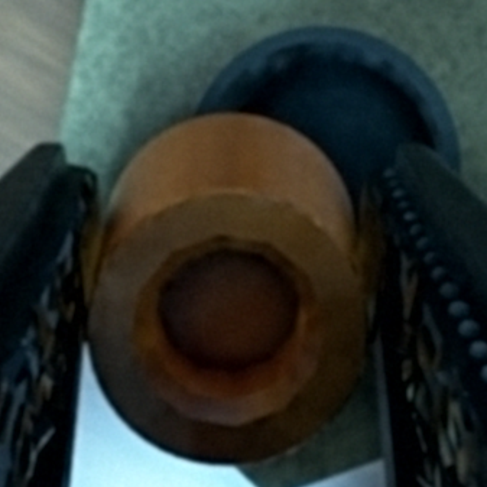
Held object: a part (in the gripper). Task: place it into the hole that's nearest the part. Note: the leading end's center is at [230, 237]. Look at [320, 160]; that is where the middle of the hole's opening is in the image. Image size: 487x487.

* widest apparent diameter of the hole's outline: 246 px
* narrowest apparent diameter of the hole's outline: 241 px
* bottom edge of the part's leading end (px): [229, 360]
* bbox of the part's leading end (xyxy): [105, 113, 353, 359]
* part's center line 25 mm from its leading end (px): [228, 317]
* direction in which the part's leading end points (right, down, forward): [-0.03, -0.04, 1.00]
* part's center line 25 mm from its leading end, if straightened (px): [183, 249]
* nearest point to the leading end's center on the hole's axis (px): [315, 158]
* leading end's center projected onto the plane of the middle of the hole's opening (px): [239, 235]
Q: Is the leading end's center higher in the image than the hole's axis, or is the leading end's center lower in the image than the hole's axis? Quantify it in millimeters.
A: lower, 9 mm
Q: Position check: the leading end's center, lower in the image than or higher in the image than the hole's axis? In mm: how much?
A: lower, 9 mm
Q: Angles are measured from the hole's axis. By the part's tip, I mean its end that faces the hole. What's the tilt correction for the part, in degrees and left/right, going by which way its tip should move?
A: 9° right
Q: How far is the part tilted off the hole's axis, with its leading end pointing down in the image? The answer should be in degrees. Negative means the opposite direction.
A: -14
